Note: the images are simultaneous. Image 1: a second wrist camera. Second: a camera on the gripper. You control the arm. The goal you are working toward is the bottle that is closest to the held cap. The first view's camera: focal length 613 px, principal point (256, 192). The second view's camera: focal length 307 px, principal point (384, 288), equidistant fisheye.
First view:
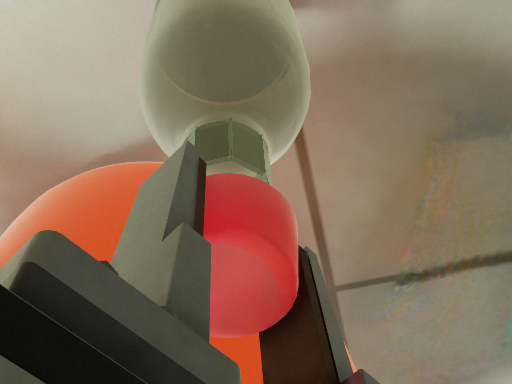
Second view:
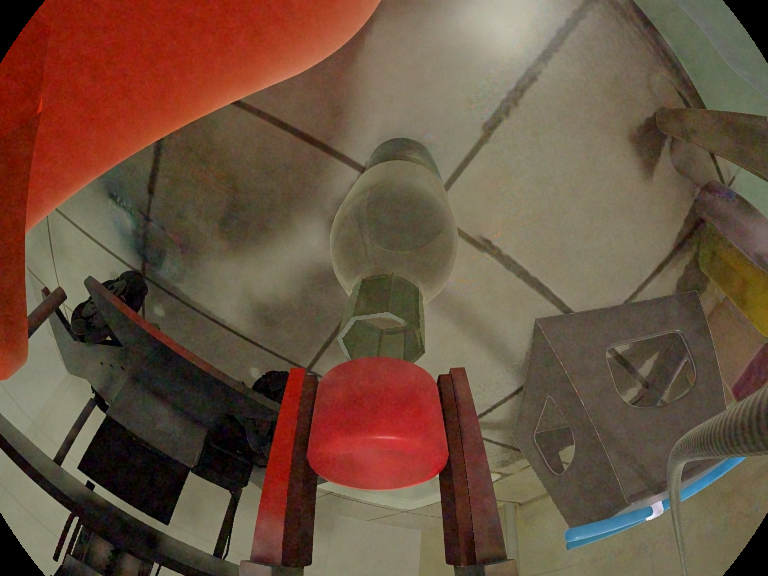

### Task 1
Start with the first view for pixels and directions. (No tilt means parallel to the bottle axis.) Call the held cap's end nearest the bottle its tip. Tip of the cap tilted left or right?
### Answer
Right
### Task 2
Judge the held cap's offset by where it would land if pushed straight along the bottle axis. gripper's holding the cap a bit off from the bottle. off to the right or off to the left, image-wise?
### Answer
to the right
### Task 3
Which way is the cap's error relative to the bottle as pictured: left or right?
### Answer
Right
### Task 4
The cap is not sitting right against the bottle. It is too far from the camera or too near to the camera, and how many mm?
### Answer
Too near to the camera, by 2.3 mm.
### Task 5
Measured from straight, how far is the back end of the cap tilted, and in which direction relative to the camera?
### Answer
3°, toward the camera
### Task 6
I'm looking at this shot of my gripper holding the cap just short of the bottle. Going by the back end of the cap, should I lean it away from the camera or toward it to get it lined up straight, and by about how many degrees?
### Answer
Away from the camera, 3°
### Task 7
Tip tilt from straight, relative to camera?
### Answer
3° away from the camera.
